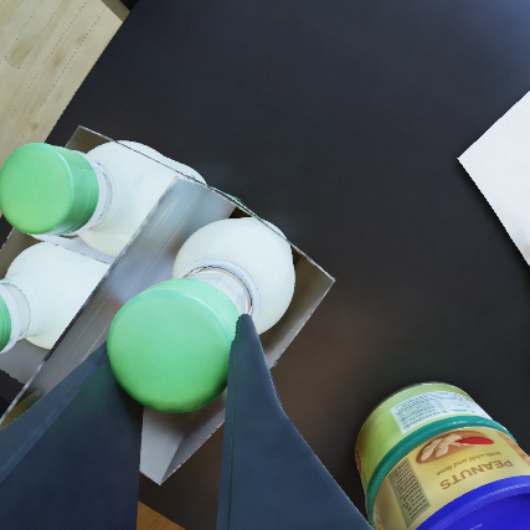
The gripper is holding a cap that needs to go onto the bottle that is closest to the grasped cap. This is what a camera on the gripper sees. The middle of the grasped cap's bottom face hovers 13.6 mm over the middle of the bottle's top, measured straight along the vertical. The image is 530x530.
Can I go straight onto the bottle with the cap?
Yes. It's lined up and straight, so push it straight on.
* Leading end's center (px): (186, 335)
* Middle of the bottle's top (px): (202, 317)
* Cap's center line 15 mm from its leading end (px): (170, 351)
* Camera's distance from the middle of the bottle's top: 11.7 cm
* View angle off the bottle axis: 16.2°
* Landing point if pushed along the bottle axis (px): (197, 321)
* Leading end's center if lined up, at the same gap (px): (190, 330)
